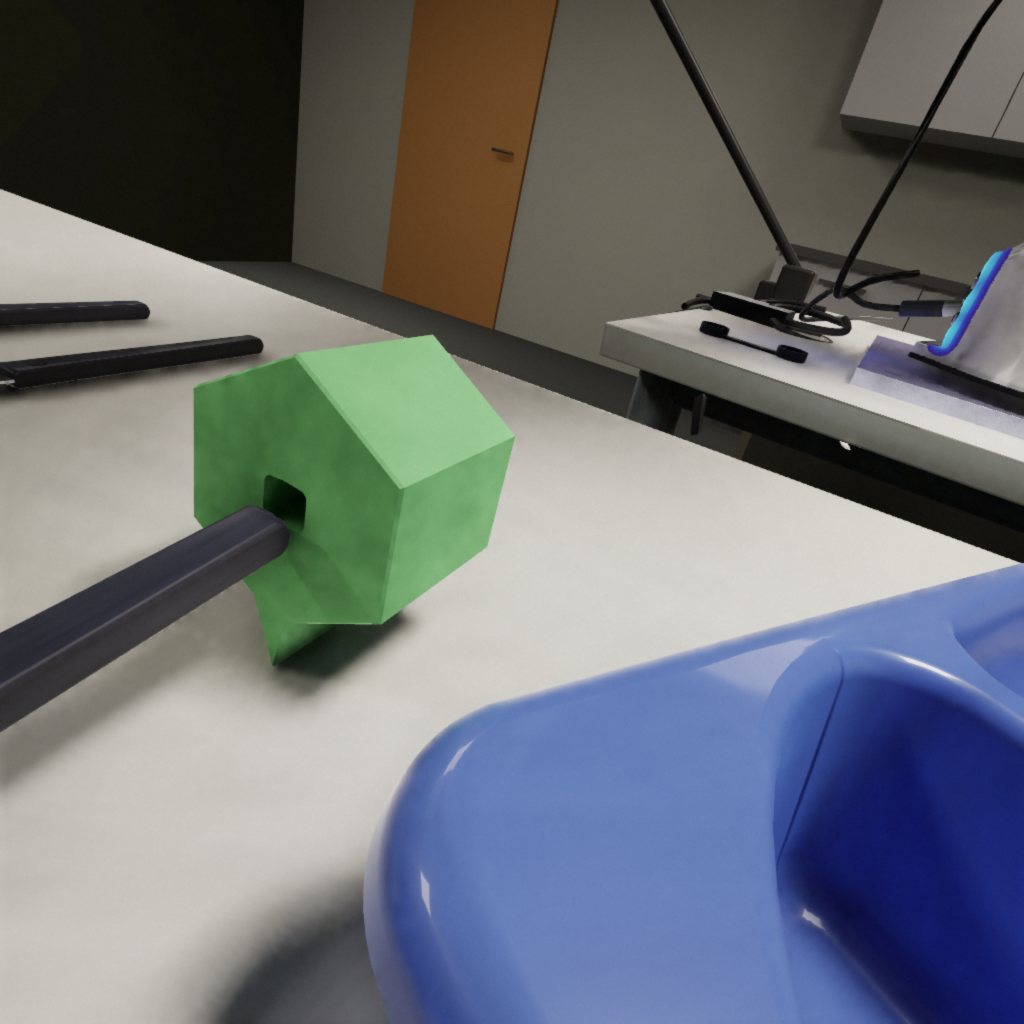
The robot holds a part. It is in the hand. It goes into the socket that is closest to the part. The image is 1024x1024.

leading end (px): (275, 524)
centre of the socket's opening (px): (284, 504)
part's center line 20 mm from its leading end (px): (176, 581)
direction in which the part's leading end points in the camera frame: [0.49, -0.43, 0.76]
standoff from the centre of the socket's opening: 1.9 mm
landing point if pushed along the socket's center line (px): (283, 520)
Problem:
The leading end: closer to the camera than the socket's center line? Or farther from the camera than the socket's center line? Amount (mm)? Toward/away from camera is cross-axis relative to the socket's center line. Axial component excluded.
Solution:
2.2 mm farther
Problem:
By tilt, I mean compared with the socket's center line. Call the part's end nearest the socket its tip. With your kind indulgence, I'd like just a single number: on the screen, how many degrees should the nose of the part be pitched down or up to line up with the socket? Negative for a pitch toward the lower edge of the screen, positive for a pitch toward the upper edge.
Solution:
-6°
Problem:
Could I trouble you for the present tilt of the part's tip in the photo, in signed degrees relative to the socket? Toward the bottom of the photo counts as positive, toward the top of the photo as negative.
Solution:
-6°
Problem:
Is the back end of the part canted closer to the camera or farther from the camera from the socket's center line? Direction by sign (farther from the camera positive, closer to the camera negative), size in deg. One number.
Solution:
+5
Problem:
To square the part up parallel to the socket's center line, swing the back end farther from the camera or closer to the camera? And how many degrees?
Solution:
5 degrees closer
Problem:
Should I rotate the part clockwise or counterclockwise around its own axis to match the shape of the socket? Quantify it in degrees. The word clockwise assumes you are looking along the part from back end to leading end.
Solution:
1 degree clockwise
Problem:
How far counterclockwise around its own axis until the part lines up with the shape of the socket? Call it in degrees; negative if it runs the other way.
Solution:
-1
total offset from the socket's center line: 3.4 mm
